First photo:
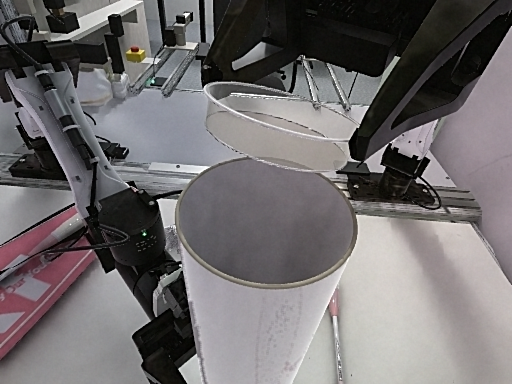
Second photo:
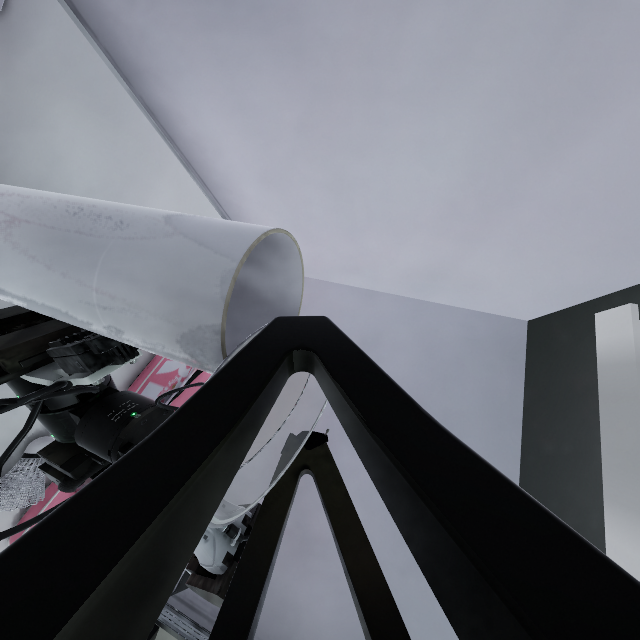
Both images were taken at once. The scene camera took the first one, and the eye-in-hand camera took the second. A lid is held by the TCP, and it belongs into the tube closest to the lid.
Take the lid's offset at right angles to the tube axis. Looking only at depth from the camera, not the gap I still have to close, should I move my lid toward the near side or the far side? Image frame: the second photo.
Toward the far side.
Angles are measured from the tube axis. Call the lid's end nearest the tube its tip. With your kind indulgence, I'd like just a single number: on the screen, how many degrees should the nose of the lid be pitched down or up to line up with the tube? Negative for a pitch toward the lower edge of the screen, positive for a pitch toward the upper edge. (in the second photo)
-11°
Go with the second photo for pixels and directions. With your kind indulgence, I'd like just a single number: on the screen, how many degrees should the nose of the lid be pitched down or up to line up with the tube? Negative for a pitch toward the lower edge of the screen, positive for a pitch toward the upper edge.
-11°
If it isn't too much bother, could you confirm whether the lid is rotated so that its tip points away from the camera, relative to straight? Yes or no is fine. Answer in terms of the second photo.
Yes
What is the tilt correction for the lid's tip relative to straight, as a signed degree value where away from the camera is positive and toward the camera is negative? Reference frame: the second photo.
-10°
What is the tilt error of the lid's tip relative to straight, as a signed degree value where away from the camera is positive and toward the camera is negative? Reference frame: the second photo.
+10°
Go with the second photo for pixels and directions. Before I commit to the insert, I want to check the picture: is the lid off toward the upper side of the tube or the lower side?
It's off toward the lower side in the picture.
